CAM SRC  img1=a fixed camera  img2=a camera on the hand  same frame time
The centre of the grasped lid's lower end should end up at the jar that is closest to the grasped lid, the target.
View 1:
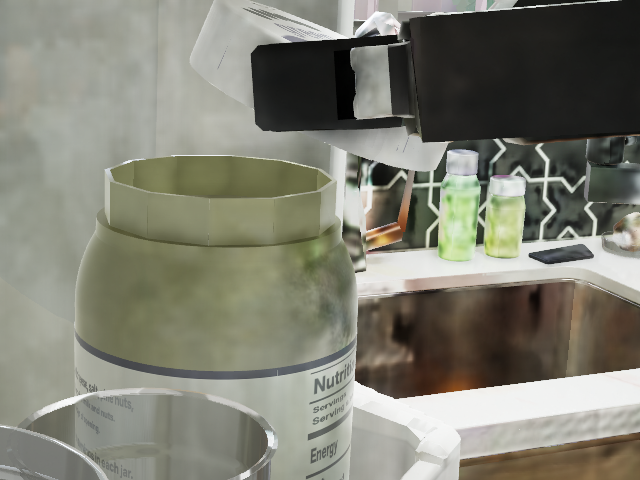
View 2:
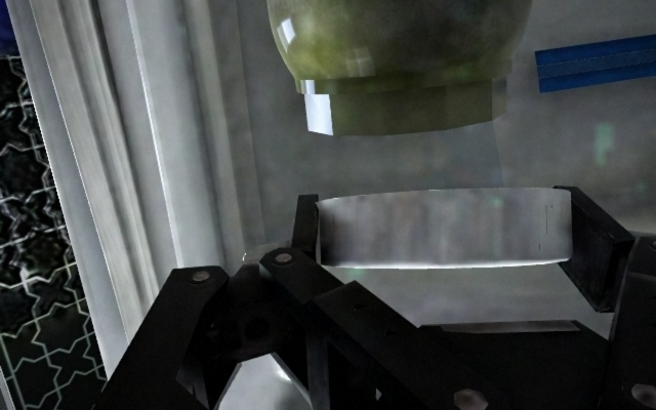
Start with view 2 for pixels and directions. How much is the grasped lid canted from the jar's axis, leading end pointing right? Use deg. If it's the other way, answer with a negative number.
0.4

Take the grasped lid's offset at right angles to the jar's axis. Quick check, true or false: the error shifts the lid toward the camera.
True

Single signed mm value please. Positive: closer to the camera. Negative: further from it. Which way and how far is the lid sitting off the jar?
28.8

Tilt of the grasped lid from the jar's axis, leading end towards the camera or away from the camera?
away

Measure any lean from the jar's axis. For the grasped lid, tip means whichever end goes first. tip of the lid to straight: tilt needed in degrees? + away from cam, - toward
-21.5°

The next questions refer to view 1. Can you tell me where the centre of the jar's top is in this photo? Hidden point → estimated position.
(220, 174)

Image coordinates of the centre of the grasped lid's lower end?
(314, 111)

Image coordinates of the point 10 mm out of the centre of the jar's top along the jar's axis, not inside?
(221, 140)

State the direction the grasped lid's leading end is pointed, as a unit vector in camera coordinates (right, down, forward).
[-0.40, 0.88, 0.26]

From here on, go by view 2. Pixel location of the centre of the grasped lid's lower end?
(435, 199)

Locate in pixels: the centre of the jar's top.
(403, 118)

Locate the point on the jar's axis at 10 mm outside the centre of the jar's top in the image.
(404, 146)

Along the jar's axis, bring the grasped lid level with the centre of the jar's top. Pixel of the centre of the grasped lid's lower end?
(433, 131)

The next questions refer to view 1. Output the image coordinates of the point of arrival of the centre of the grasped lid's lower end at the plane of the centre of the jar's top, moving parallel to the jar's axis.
(312, 186)
